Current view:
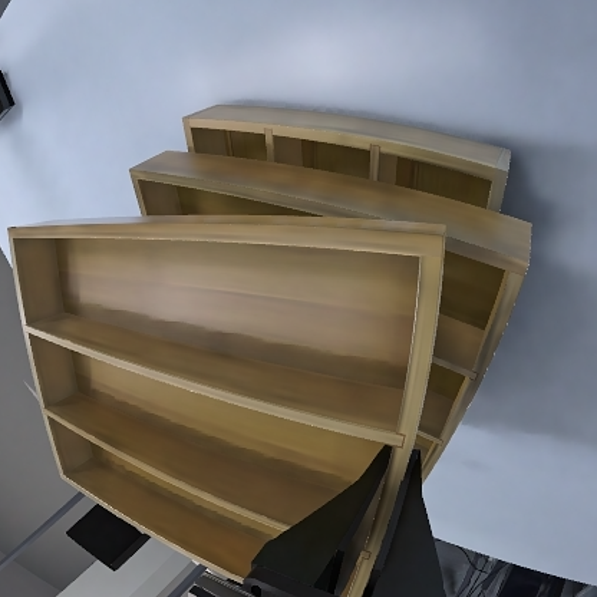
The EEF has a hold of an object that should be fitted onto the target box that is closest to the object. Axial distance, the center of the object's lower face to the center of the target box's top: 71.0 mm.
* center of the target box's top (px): (287, 339)
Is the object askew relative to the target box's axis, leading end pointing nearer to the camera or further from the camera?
further
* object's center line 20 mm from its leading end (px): (177, 410)
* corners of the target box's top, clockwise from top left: (127, 168), (530, 262), (419, 490), (185, 366)
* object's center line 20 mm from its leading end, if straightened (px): (175, 417)
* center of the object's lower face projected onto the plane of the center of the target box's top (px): (266, 325)
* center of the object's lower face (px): (197, 395)
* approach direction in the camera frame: [0.65, -0.56, 0.51]
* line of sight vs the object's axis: 47 degrees
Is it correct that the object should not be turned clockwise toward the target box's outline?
No
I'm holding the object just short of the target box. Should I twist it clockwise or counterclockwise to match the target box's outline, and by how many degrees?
Clockwise, 9 degrees.
